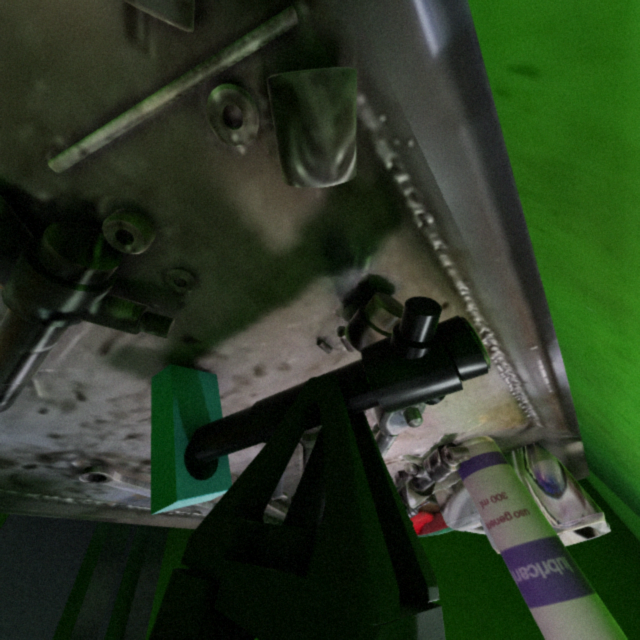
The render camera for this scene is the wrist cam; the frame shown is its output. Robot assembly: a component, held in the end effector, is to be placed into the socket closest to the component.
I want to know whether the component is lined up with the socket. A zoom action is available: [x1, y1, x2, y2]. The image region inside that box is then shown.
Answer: [140, 370, 300, 530]
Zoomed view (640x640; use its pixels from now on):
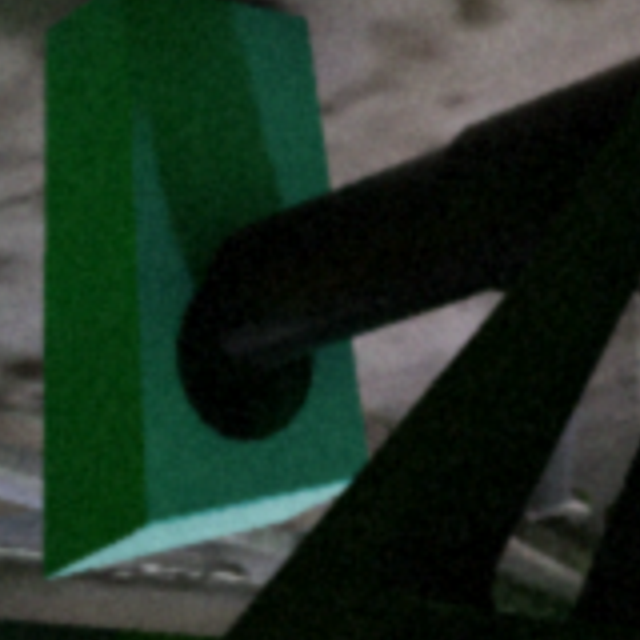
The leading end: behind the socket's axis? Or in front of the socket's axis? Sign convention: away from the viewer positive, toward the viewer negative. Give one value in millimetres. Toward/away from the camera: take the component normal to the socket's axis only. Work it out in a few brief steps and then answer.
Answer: Leading end at [259, 293], socket at [249, 351]
Gap along the axis ≈ 2.0 mm
Pushed straight in, it lands at [250, 298]
Its miss has a component of 21.6 px away from the viewer
Scale that way ≈ 5.65 px/mm
Offset = 21.6 / 5.65 = 3.8 mm
So: +3.8
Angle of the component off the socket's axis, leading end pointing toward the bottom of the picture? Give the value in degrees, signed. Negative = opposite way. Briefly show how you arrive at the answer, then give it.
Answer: Leading end at [259, 293]
50 mm back along its center line: [518, 196]
If it were straight, that would be at [505, 152]
The difference has a component of 45.1 px toward the bottom of the picture
At about 7.29 px/mm, that's 45.1 / 7.29 = 6.2 mm
Its back end leans asin(6.2 / 50) = 7° that way, so its leading end points toward the top of the picture
So: -7
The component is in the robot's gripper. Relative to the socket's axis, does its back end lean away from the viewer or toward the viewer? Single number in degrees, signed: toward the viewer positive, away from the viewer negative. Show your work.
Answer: If it were straight, the component would be seen about 44° from end-on
It's seen about 43° from end-on
Its back end leans 44 - 43 = 1° toward the viewer, so its leading end points away from the viewer
So: +1
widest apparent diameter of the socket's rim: 173 px
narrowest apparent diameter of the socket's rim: 137 px
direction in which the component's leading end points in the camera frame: [-0.86, 0.41, 0.31]
